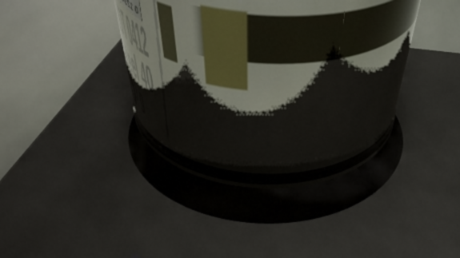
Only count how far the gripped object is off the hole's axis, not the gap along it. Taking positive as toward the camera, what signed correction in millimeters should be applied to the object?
+9.7 mm
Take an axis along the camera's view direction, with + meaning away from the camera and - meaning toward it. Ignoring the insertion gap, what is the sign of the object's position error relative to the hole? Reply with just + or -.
+
